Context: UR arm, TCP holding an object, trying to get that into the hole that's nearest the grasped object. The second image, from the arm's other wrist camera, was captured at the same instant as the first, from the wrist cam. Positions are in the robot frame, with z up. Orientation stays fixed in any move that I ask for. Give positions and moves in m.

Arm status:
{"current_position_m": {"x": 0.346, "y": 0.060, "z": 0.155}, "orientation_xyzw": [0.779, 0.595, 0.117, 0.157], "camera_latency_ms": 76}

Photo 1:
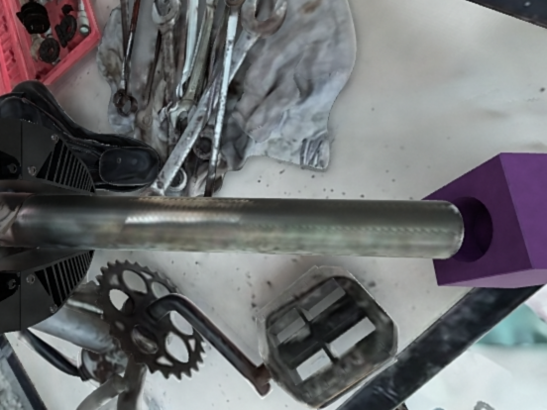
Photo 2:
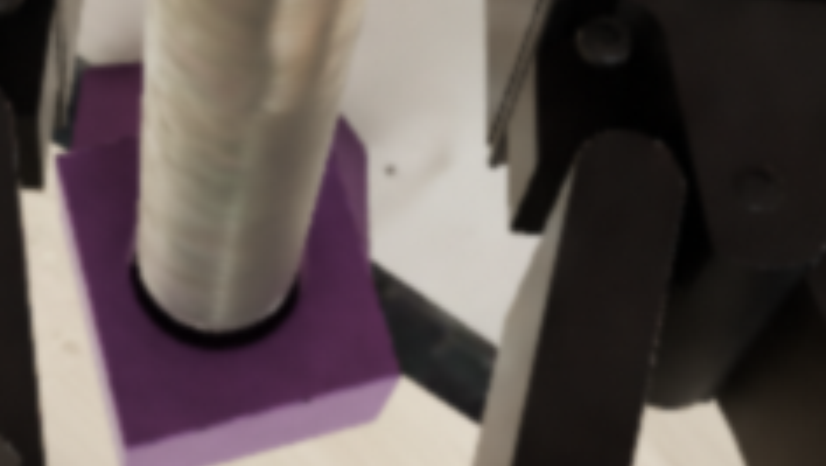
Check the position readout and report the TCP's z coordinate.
0.155 m
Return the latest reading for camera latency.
76 ms
